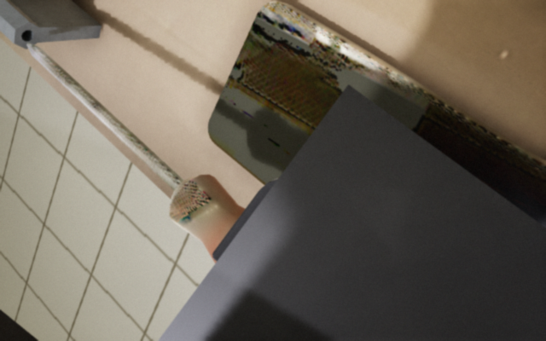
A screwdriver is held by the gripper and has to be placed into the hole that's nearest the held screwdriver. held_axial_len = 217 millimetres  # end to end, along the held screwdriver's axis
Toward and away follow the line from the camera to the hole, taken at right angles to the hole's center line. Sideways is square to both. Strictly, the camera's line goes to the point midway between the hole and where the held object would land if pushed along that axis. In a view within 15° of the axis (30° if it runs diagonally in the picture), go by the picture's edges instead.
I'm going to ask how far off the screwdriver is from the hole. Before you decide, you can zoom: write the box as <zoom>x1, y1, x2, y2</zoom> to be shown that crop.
<zoom>0, 10, 100, 110</zoom>
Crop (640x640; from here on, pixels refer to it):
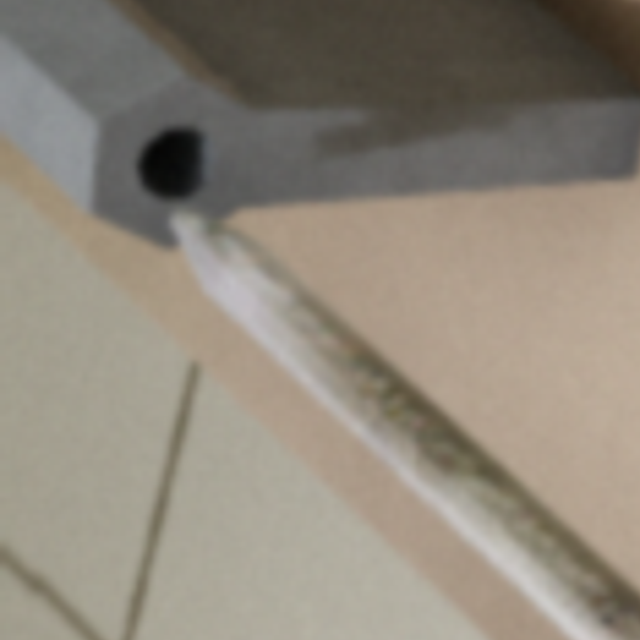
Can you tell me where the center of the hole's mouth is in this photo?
x=177, y=164
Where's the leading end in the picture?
x=184, y=221
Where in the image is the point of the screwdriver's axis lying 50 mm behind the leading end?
x=517, y=530
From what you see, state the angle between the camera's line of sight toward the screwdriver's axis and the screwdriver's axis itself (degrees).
34°
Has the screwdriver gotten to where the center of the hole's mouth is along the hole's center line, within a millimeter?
No
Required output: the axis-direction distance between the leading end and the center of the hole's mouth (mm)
5.6 mm
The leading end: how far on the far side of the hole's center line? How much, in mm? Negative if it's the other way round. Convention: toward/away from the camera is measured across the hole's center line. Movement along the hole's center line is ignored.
-0.5
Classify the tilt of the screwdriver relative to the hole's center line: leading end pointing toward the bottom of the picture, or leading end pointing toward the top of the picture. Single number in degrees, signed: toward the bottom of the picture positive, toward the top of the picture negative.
0
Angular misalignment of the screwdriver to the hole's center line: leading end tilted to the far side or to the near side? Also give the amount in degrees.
Far side, 6°
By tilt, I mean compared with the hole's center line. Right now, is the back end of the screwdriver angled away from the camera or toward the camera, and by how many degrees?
Toward the camera, 6 degrees
